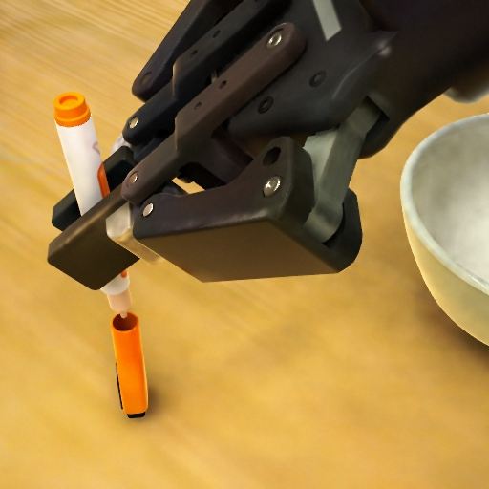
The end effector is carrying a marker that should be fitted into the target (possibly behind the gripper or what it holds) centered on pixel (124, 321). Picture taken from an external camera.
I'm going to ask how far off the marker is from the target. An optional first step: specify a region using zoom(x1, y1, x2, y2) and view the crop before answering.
zoom(70, 260, 170, 360)
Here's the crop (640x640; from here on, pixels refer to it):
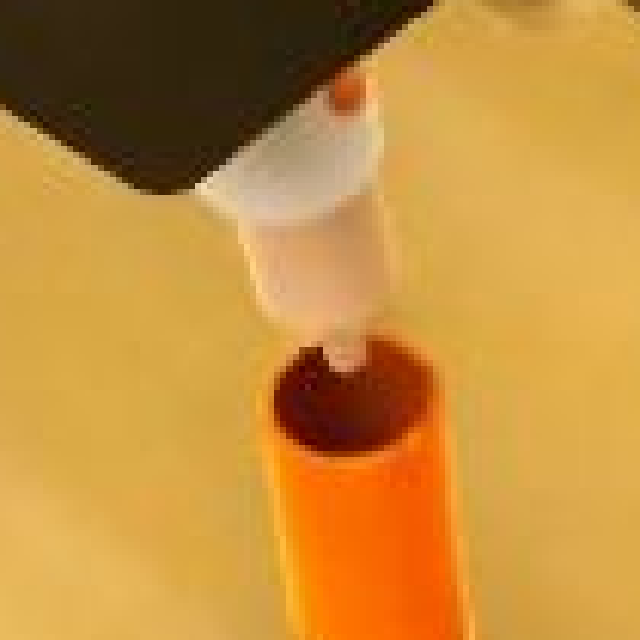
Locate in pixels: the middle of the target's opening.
(351, 396)
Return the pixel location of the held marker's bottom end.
(349, 366)
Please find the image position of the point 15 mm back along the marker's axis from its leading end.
(305, 185)
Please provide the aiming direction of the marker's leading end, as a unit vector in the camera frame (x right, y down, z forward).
[0.06, 0.72, 0.69]
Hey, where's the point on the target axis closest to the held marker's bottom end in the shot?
(348, 370)
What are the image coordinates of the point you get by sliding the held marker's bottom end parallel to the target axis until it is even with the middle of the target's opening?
(353, 392)
